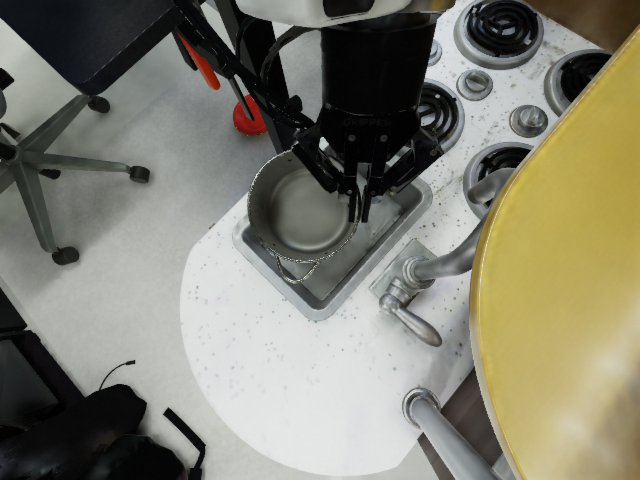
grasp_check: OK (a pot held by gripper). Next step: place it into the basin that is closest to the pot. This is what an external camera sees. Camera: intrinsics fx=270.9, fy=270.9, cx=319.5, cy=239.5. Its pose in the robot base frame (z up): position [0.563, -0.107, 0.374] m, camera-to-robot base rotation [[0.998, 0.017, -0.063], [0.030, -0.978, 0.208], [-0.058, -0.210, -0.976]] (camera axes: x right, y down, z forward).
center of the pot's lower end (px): (309, 210)
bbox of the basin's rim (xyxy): [237, 129, 427, 315]
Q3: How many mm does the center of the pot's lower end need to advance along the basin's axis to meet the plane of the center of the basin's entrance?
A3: Can't tell exactly from this far: roughly 12 to 52 mm. A closer look would help.
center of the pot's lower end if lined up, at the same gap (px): (331, 210)
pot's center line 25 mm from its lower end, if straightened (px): (308, 204)
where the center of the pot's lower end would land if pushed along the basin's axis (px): (311, 215)
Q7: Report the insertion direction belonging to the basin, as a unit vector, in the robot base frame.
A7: [0.00, 0.00, -1.00]
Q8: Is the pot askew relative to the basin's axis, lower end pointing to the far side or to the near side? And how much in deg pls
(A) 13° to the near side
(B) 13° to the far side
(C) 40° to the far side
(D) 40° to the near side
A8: B
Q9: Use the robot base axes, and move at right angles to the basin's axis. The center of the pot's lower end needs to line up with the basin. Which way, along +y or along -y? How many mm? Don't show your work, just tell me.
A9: +y, 0.1 mm
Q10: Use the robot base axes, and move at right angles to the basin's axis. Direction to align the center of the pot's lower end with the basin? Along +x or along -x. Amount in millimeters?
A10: +x, 29.3 mm
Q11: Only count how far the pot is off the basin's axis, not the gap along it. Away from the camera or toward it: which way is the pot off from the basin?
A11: away
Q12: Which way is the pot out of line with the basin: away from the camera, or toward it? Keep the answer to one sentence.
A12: It is out of line away from the camera.
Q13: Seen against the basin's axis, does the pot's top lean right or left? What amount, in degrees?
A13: left, 3°
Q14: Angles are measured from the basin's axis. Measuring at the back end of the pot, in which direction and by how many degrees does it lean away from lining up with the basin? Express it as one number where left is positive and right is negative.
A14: +3°
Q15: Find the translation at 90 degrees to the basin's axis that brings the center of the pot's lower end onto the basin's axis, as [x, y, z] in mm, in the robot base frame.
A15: [29.3, 0.1, 0.0]
